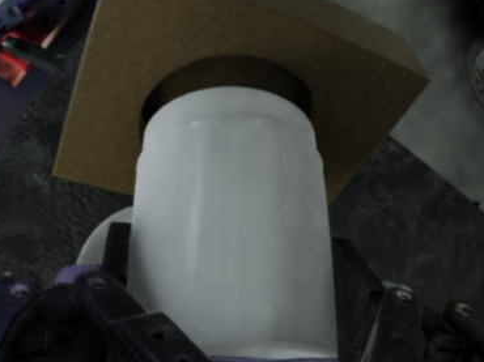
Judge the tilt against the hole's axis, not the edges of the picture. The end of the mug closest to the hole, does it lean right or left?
It leans right.
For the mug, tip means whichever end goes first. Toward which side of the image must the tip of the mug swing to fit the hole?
Left
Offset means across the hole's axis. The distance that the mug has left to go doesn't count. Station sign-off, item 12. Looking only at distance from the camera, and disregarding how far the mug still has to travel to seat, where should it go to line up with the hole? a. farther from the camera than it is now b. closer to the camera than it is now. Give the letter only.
a
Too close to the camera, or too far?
Too close.
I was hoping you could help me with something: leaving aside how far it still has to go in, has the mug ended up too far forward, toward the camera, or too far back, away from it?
forward
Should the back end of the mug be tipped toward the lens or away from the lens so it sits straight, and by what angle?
Toward the lens, 12°
